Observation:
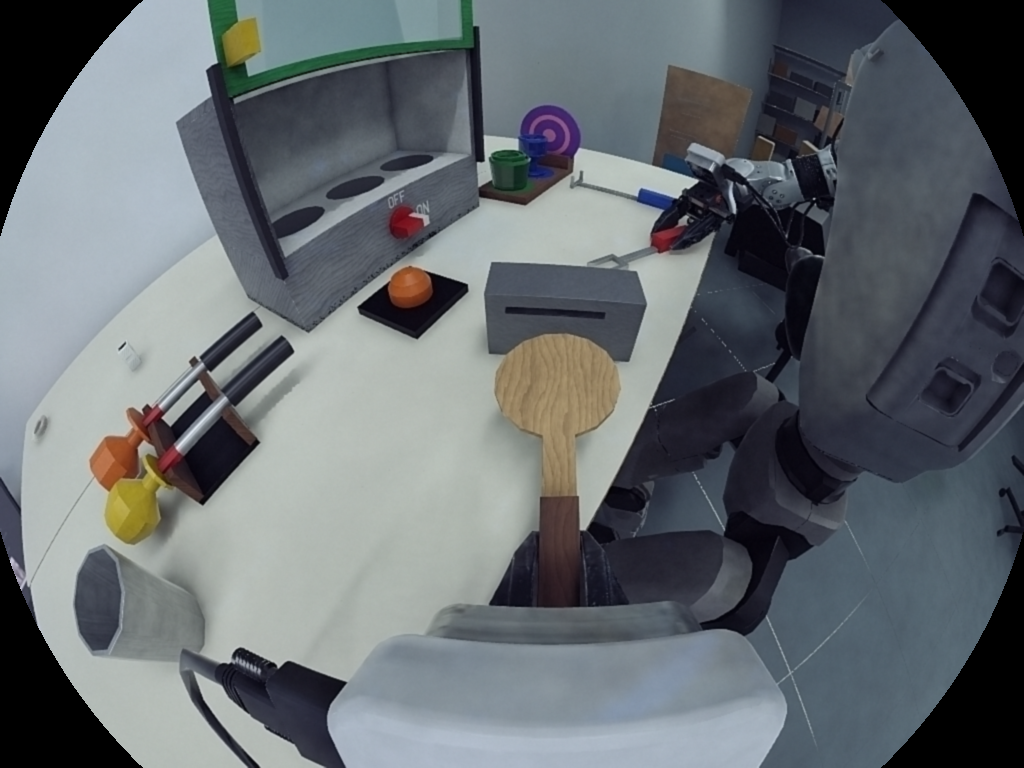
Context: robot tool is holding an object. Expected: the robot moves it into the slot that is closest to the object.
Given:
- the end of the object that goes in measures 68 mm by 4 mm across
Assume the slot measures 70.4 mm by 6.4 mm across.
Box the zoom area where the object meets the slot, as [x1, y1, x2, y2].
[370, 200, 880, 710]
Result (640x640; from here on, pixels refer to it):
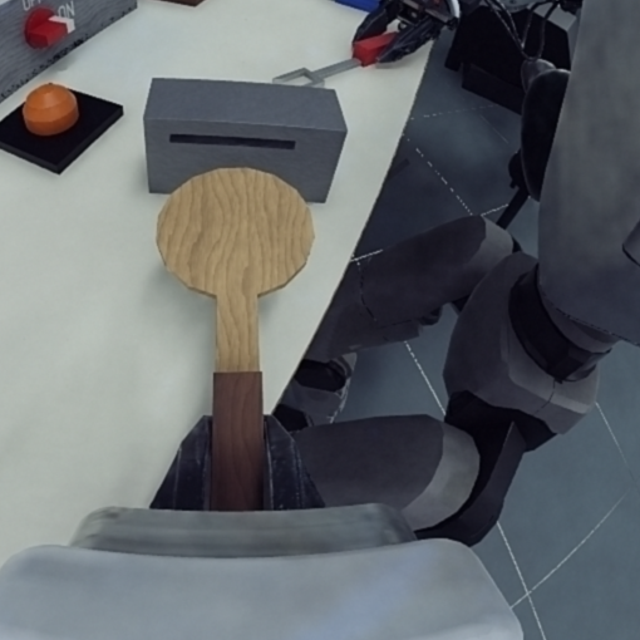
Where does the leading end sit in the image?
(233, 170)
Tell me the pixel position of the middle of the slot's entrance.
(232, 141)
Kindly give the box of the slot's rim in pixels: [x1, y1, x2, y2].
[168, 133, 295, 149]
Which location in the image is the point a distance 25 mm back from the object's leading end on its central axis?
(234, 211)
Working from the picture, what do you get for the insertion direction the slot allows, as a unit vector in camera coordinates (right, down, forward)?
[0.08, -0.77, 0.63]
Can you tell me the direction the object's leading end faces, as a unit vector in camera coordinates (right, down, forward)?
[0.05, -0.82, 0.58]
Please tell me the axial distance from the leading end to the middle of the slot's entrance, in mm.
36.2
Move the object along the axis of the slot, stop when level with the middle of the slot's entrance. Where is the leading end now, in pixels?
(232, 124)
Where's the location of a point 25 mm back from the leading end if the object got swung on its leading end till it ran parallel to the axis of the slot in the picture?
(233, 209)
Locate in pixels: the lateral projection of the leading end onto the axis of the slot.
(232, 187)
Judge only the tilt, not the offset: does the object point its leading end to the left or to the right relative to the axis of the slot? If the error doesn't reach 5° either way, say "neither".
neither
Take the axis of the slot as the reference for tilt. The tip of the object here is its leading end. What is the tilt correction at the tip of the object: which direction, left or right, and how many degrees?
Right, 2°
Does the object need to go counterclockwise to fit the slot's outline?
No
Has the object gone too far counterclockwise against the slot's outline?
Yes
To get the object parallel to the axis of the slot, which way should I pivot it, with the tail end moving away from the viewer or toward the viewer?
Toward
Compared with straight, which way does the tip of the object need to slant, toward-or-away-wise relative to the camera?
Away from the camera
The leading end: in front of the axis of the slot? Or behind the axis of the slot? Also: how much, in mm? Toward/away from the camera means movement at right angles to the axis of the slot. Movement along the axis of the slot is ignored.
11.8 mm in front
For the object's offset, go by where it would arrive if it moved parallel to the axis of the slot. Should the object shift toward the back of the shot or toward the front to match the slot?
Toward the back
